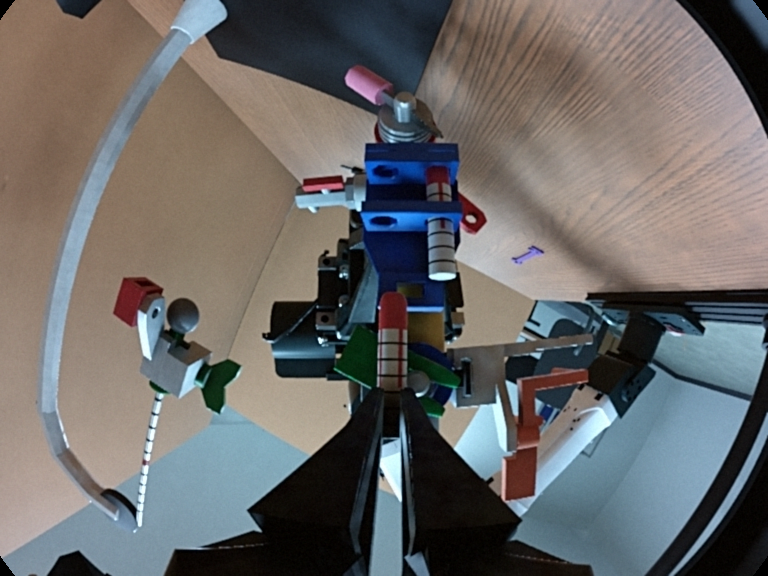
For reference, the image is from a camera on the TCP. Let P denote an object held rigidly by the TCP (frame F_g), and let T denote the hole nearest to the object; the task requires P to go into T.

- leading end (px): (393, 294)
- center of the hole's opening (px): (384, 221)
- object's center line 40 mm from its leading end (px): (391, 418)
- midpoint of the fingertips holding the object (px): (392, 400)
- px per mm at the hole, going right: 2.8
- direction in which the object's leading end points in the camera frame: [0.02, -0.97, 0.26]
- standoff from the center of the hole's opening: 27.2 mm
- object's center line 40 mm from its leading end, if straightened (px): (391, 416)
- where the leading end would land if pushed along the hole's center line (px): (394, 217)
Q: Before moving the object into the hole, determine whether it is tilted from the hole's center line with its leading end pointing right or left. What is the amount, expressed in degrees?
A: 0°
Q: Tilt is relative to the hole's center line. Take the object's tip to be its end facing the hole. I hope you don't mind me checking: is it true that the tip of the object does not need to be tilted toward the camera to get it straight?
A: No
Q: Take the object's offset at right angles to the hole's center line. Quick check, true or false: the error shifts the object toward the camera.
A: True
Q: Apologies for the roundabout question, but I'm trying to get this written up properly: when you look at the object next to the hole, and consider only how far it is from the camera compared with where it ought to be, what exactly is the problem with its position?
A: It's too close to the camera
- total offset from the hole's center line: 5.8 mm
